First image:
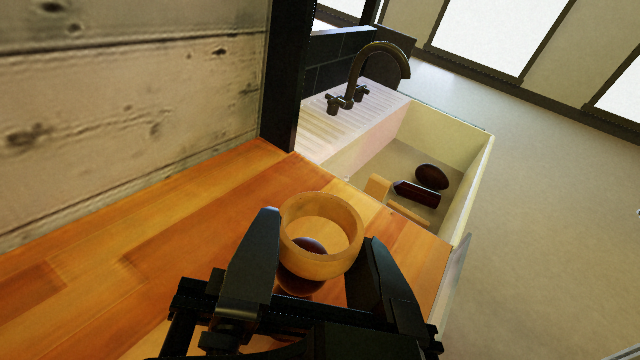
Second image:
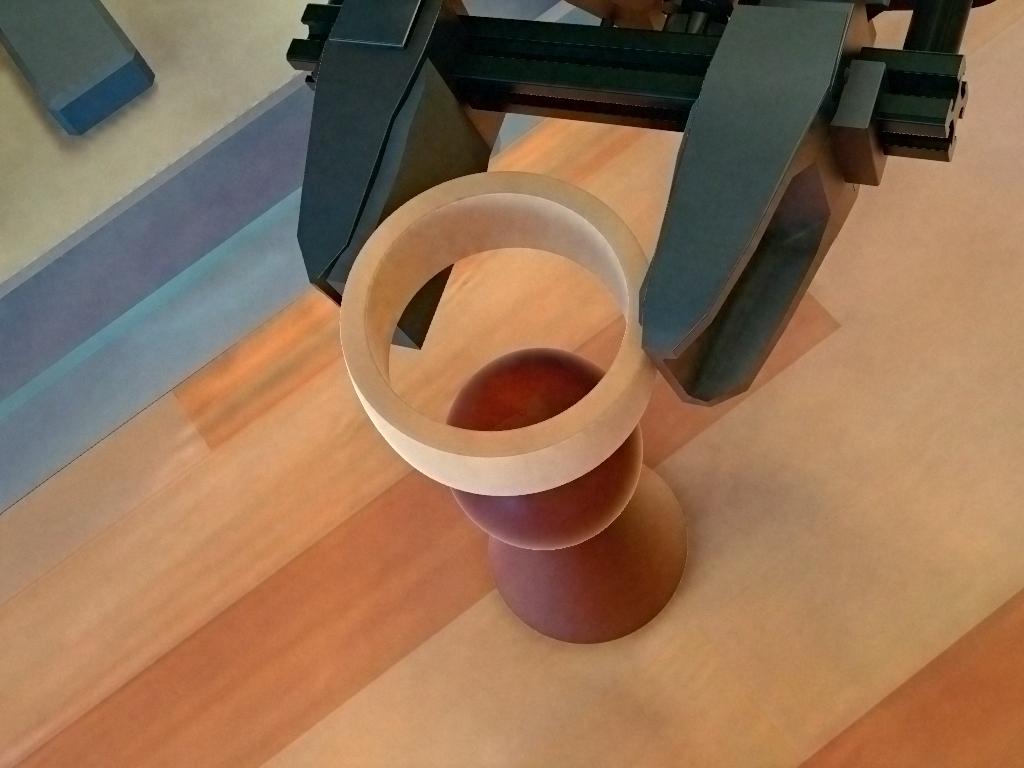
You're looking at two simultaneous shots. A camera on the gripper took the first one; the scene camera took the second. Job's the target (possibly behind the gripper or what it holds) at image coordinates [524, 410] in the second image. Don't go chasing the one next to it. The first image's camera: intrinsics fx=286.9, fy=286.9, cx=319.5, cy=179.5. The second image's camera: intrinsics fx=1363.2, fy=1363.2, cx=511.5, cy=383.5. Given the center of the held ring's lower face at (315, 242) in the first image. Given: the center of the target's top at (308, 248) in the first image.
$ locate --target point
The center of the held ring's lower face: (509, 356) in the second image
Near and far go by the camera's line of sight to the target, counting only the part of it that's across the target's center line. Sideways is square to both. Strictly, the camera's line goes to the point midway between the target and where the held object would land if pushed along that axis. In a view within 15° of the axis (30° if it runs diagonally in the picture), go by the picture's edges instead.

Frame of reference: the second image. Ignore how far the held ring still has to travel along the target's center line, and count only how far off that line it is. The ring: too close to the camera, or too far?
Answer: Too far
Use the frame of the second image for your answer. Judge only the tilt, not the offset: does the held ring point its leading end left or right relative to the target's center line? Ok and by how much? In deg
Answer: 4° left
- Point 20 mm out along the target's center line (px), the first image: (316, 222)
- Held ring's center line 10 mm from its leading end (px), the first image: (319, 229)
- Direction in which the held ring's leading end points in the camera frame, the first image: [-0.16, 0.74, 0.66]
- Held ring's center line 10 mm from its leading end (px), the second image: (500, 325)
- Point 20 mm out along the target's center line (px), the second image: (499, 356)
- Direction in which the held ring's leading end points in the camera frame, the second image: [0.11, 0.39, 0.92]
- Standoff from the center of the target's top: 10.2 mm
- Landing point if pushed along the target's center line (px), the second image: (521, 383)
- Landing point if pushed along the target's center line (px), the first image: (311, 254)
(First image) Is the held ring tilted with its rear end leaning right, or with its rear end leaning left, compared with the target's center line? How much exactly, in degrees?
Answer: 3° left
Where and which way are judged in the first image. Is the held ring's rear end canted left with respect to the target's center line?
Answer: Yes
